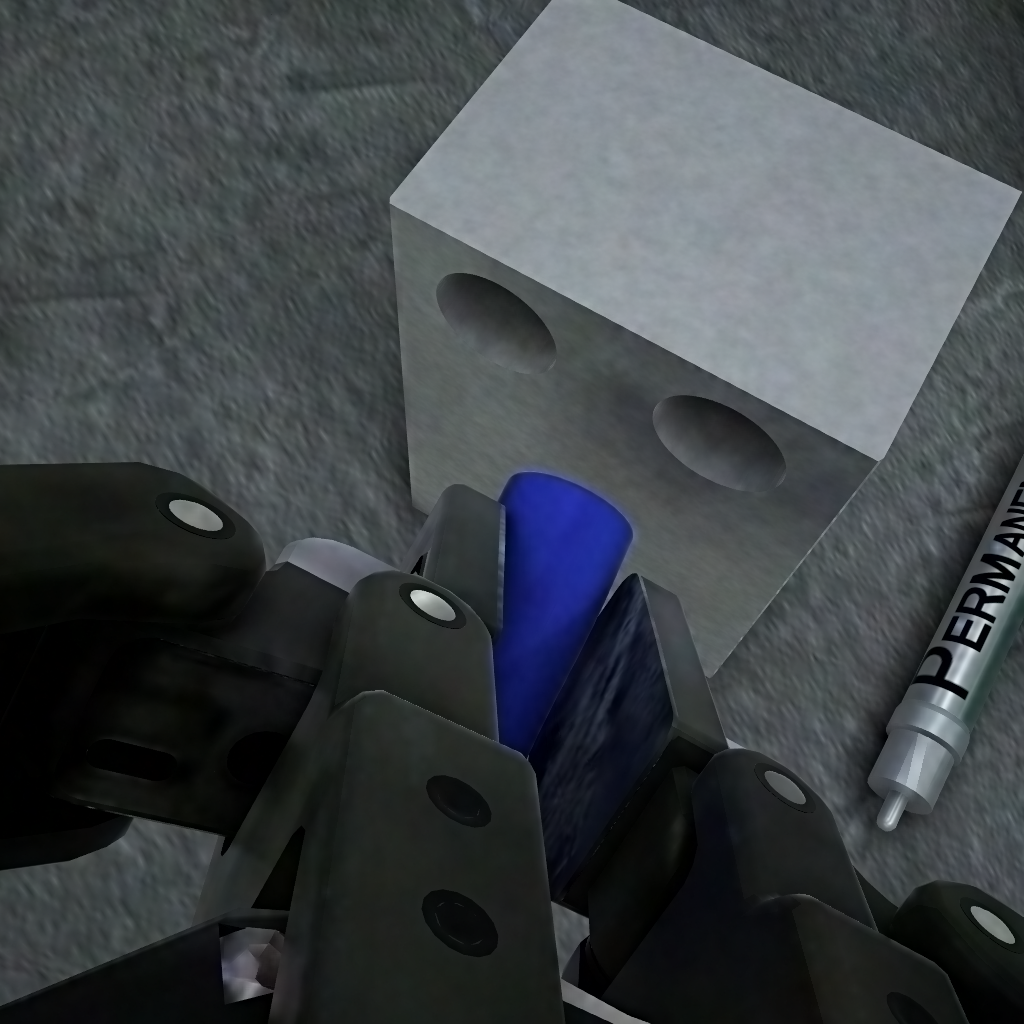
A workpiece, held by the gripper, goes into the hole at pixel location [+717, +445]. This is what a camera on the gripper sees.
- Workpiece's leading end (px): [572, 505]
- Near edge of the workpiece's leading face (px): [582, 484]
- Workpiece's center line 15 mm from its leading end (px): [519, 614]
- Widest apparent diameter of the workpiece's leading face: 138 px
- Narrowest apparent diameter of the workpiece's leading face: 45 px
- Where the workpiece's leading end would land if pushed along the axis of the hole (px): [634, 407]

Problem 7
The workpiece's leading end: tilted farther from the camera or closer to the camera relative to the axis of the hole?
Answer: Closer

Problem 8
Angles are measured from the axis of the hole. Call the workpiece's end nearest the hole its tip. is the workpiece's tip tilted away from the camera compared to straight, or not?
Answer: no

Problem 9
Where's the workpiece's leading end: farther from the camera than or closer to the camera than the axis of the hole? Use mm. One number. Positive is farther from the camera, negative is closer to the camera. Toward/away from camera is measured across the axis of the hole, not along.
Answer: 2.6
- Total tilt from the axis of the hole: 7°
